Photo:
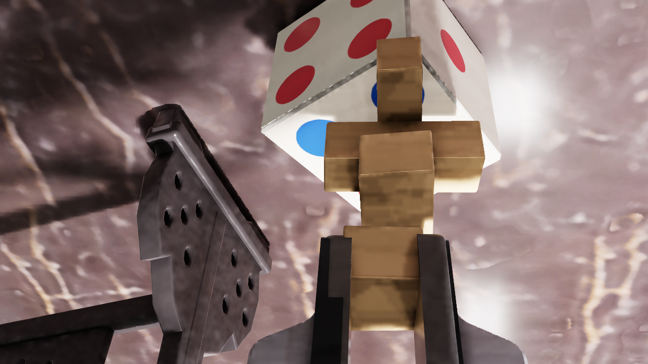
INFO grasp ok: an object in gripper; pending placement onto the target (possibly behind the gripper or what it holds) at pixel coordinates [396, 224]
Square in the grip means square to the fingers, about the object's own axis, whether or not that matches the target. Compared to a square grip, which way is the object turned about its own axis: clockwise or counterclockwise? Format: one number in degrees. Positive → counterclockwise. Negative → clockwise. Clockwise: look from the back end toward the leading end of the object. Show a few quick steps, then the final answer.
Across its leading end, its midline runs from (346, 253) to (422, 251)
Square in the fingers, that would run from (346, 252) to (422, 253)
So it's rolled about 3° counterclockwise
Final answer: 3
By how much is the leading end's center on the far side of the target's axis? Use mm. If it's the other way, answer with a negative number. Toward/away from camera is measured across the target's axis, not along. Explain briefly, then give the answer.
Leading end at (384, 252), target at (396, 224)
Gap along the axis ≈ 13.6 mm
Pushed straight on, it lands at (383, 209)
Its miss has a component of 14.6 px closer to the camera
Scale that way ≈ 2.73 px/mm
Offset = 14.6 / 2.73 = 5.3 mm
Final answer: -5.3
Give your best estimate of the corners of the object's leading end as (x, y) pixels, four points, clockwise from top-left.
(343, 224), (422, 222), (421, 278), (348, 280)
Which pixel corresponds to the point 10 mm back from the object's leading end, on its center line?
(384, 287)
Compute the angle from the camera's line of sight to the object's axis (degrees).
50
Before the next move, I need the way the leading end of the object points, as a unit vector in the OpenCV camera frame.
[0.04, -0.71, 0.71]
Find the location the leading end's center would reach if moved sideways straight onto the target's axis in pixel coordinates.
(397, 267)
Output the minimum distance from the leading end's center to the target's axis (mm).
6.2
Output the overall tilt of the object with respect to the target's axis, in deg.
1
